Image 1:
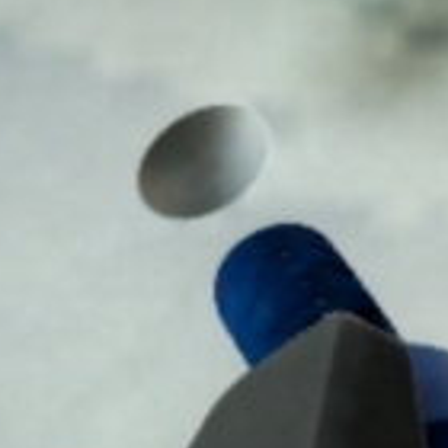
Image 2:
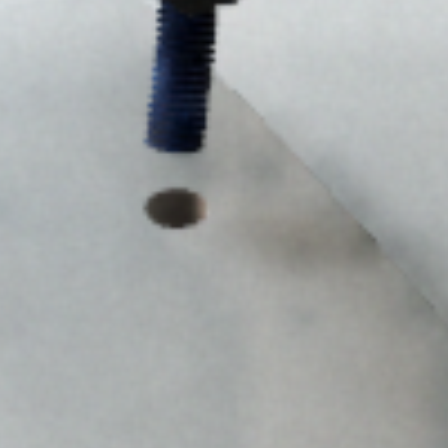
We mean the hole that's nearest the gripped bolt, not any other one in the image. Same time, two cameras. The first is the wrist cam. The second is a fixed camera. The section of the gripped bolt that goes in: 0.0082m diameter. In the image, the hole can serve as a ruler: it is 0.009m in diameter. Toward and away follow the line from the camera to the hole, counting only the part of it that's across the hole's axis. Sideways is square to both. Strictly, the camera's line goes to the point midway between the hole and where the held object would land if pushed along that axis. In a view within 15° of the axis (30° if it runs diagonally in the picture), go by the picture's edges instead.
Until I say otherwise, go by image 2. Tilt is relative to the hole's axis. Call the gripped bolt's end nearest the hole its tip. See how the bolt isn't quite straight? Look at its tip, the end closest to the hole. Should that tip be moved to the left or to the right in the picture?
Right
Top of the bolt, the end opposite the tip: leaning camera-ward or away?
Away
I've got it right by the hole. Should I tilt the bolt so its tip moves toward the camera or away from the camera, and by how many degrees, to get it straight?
Tip away from the camera, 19°
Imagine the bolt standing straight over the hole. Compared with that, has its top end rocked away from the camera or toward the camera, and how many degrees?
Away from the camera, 19 degrees.
